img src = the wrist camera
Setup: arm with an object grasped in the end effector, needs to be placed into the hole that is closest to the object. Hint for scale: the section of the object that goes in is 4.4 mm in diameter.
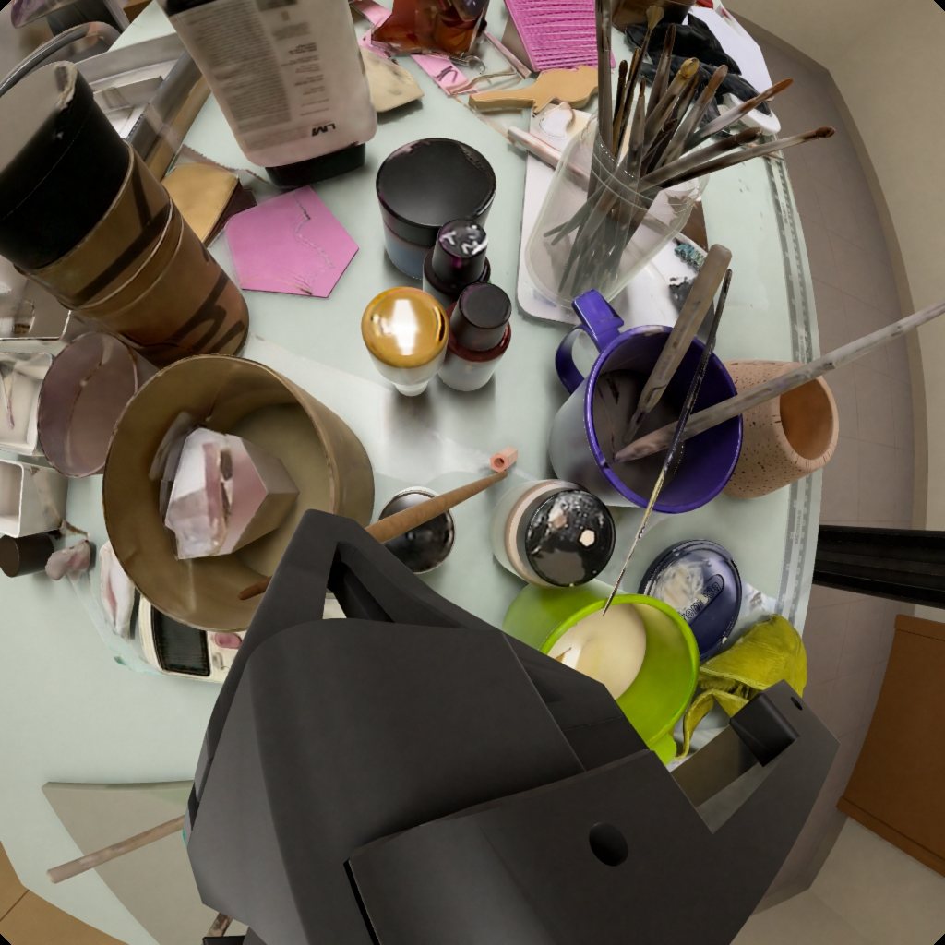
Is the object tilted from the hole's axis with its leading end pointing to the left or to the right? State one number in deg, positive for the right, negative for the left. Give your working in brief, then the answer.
Leading end at [505, 473]
50 mm back along its center line: [466, 491]
If it were straight, that would be at [485, 491]
The difference has a component of 19.4 px to the left
At about 2.44 px/mm, that's 19.4 / 2.44 = 8.0 mm
Its tail end leans asin(8.0 / 50) = 9° that way, so its leading end points to the right
Final answer: 9
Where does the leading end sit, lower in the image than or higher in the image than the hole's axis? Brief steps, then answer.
Leading end at [505, 473], hole at [499, 462]
Gap along the axis ≈ 1.4 mm
Pushed straight in, it lands at [505, 473]
Its miss has a component of 10.4 px toward the bottom of the picture
Scale that way ≈ 1.95 px/mm
Offset = 10.4 / 1.95 = 5.3 mm
Final answer: lower
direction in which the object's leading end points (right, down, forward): [0.38, -0.14, 0.92]
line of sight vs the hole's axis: 12 deg
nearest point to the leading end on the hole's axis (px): [498, 463]
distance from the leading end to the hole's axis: 6.4 mm
